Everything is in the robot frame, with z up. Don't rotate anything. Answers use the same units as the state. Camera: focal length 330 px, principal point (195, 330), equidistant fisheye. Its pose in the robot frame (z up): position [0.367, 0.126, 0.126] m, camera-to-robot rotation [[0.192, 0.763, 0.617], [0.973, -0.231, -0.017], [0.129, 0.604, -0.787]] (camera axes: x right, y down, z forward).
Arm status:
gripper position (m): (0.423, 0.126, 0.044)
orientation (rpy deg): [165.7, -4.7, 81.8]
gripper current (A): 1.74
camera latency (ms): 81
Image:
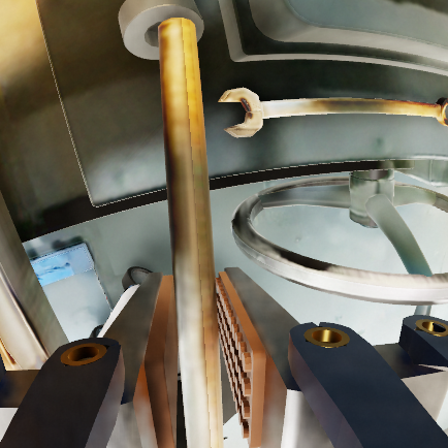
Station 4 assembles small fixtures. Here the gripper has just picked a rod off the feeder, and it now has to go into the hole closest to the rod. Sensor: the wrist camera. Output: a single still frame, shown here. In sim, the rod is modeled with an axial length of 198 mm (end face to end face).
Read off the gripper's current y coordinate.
0.126
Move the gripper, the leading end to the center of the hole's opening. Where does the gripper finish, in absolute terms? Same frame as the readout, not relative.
(0.423, 0.122, 0.037)
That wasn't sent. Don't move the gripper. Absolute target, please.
(0.423, 0.126, 0.044)
